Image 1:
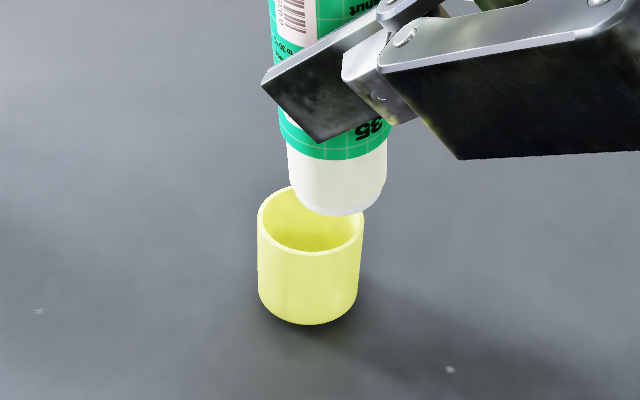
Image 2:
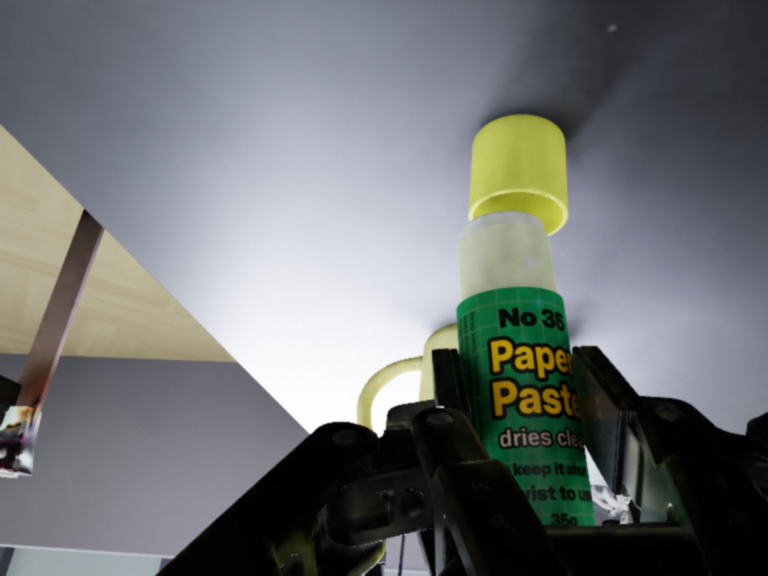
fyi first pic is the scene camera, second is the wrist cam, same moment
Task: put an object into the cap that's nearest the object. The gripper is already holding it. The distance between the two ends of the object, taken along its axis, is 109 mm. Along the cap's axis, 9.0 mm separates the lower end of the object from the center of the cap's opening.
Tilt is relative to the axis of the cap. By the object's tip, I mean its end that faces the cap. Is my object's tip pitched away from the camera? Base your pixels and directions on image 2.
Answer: No.

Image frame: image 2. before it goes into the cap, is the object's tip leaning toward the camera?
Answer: yes

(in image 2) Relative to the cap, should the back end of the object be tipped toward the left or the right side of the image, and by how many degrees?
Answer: Toward the left side, 6 degrees

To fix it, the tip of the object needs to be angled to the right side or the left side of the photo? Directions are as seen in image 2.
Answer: It needs to be angled to the right side.

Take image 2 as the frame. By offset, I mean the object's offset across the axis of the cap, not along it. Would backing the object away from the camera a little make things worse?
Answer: No

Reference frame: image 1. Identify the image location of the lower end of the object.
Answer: [338, 185]

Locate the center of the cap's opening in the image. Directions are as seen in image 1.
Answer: [310, 218]

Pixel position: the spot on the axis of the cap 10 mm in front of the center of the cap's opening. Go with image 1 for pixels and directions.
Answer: [312, 191]

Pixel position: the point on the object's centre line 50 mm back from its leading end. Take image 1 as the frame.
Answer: [333, 44]

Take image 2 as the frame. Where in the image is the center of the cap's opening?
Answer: [517, 217]

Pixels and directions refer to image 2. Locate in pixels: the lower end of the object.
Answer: [500, 230]

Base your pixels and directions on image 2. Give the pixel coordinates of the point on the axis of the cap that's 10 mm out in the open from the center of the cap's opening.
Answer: [517, 245]

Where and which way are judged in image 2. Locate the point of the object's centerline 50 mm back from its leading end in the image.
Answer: [518, 396]

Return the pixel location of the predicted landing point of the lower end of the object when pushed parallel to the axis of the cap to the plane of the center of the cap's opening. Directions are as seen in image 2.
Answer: [501, 205]

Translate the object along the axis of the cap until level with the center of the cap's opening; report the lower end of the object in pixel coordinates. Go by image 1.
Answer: [336, 209]

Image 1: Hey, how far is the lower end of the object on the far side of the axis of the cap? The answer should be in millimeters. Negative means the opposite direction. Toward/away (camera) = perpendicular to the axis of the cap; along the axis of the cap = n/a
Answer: 4.3

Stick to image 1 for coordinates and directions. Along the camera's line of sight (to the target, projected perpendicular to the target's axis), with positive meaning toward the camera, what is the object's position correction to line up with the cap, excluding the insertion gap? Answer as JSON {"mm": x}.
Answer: {"mm": 4.3}

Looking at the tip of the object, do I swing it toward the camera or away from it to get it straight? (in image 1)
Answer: Toward
